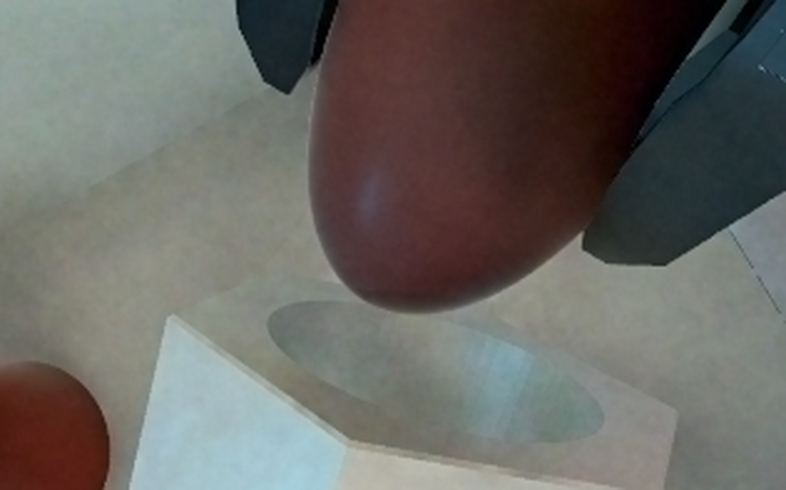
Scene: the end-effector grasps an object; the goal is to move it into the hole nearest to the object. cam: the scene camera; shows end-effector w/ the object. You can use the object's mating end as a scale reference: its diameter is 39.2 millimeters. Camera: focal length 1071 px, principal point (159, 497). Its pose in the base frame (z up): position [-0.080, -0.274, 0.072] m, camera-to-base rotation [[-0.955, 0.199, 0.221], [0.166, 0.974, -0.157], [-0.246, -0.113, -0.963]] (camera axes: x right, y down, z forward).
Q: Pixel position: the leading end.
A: (370, 304)
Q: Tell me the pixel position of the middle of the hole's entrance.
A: (432, 363)
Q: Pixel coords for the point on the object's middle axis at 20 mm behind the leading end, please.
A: (453, 150)
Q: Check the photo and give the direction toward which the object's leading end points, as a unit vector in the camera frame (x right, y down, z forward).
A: [-0.42, 0.84, 0.35]
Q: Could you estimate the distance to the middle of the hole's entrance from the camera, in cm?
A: 14.5 cm
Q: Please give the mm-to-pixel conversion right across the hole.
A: 7.8
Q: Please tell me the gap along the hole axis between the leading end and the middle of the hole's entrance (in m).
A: 0.0069
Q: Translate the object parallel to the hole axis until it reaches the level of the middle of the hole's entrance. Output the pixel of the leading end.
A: (354, 355)
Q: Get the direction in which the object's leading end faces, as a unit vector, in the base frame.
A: [0.64, 0.70, -0.33]
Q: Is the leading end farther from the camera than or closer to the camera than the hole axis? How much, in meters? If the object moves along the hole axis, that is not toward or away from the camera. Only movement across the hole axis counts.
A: 0.0065 m closer
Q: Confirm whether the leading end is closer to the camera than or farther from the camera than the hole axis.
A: Closer
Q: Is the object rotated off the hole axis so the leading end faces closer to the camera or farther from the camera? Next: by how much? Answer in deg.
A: 8.9° closer
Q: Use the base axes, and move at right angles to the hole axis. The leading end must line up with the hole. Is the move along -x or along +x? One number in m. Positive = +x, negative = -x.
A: -0.0095
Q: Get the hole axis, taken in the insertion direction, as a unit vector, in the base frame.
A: [0.47, 0.73, -0.49]
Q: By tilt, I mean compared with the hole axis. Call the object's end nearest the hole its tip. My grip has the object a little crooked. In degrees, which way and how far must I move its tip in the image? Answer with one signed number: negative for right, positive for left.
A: -10.6°
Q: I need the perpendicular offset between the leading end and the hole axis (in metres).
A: 0.0117
